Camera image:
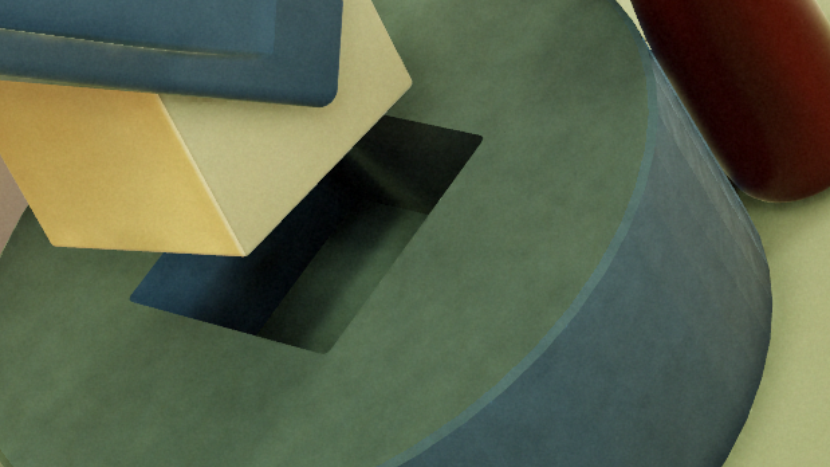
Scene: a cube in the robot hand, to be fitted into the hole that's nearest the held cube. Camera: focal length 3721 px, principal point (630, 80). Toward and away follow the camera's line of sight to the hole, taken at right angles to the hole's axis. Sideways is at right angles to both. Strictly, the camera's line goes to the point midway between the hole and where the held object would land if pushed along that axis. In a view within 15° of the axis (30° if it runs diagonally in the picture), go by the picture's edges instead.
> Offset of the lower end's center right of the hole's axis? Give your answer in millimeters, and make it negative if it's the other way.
-2.8

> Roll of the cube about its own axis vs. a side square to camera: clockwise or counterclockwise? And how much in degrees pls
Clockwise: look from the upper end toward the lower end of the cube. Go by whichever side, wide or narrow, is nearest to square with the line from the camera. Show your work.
Across its lower end, its midline runs from (146, 253) to (316, 82)
Square to the camera, that would run from (107, 234) to (358, 99)
So it's rolled about 36° counterclockwise
Final answer: Counterclockwise, 36 degrees

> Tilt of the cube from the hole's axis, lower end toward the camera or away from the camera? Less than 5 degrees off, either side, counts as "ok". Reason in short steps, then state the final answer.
Lower end at (233, 166)
10 mm back along its center line: (191, 88)
If it were straight, that would be at (186, 101)
The difference has a component of 10.8 px away from the camera
At about 5.65 px/mm, that's 10.8 / 5.65 = 1.9 mm
Its upper end leans asin(1.9 / 10) = 11° that way, so its lower end points toward the camera
Final answer: Toward

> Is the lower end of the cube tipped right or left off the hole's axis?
Left

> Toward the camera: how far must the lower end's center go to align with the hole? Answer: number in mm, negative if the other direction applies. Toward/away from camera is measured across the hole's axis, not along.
-0.3

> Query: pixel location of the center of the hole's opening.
(304, 219)

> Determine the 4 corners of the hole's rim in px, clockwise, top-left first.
(284, 93), (485, 136), (326, 355), (126, 300)

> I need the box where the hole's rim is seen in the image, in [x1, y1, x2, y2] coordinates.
[126, 93, 485, 355]

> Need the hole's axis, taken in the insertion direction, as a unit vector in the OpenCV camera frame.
[0.41, 0.67, 0.62]

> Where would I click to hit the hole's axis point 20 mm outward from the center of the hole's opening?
(214, 92)

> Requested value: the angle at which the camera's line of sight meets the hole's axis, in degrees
52 degrees

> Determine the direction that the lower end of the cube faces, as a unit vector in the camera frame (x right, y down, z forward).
[0.38, 0.81, 0.45]
